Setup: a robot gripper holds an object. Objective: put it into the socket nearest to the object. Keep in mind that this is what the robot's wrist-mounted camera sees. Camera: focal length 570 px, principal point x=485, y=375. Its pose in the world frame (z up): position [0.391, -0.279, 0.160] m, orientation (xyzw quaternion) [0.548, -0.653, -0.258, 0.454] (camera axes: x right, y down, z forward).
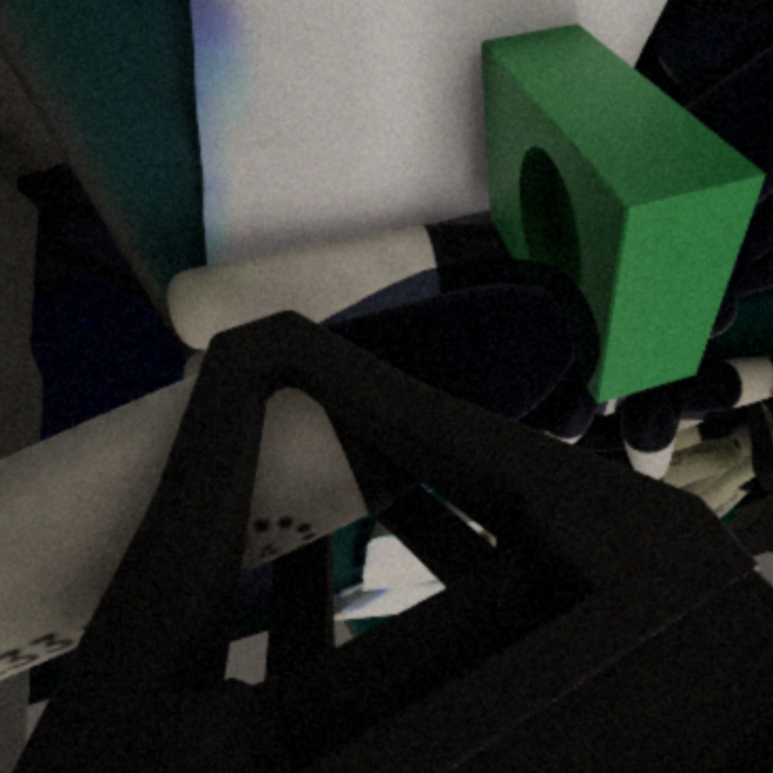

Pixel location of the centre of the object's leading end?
x=568, y=319
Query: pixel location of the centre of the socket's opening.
x=546, y=231
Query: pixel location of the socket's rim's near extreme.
x=574, y=217
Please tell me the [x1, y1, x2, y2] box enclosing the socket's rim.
[519, 146, 580, 309]
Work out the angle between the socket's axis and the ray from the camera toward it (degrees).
71 deg
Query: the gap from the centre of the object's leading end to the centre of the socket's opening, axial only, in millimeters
6.9 mm
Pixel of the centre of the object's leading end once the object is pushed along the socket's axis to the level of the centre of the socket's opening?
x=596, y=312
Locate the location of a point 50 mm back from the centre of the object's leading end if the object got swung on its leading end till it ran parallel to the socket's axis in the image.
x=343, y=380
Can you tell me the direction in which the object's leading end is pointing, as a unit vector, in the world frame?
[-0.08, -0.98, -0.21]
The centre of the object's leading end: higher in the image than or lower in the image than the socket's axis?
Lower
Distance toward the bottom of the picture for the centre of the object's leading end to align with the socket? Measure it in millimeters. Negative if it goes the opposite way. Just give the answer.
-21.2
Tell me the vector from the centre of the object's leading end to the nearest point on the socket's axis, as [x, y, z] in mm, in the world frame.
[-4.6, 0.0, -29.4]
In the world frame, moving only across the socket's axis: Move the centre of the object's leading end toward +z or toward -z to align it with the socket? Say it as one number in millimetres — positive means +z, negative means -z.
-29.4
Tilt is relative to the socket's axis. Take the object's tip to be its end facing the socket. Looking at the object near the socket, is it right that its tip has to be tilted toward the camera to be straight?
Yes
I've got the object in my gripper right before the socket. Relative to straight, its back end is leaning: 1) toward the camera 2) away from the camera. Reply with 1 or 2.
1
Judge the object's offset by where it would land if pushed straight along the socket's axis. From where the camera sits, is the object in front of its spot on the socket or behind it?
in front
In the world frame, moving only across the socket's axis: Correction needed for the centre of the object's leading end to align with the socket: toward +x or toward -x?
-x
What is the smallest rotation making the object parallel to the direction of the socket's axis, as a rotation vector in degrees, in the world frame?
[-12, 0, 5]
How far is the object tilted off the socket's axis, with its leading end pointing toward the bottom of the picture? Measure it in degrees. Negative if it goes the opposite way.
-7
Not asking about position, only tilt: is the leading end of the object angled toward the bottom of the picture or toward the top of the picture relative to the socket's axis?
Up
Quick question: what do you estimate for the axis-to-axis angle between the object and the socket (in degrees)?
13 deg
